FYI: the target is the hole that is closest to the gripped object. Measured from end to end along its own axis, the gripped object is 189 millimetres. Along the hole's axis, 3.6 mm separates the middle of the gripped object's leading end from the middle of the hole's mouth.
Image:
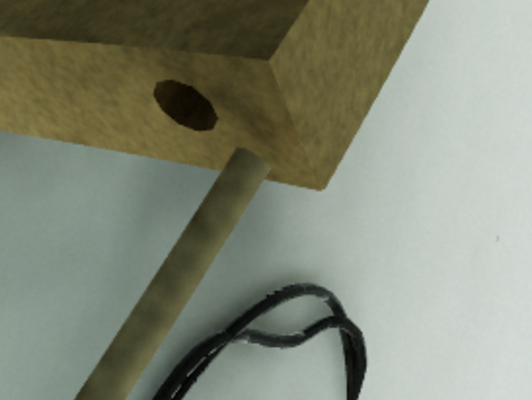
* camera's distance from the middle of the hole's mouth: 10.9 cm
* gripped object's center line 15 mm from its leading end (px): (178, 277)
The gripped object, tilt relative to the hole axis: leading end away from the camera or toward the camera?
toward
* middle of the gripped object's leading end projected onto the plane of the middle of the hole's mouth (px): (268, 135)
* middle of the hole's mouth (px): (185, 106)
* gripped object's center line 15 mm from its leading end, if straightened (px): (183, 268)
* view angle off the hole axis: 58.3°
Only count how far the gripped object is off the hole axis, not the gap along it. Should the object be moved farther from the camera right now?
Yes
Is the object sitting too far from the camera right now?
No
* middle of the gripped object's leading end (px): (253, 159)
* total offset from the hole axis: 10.4 mm
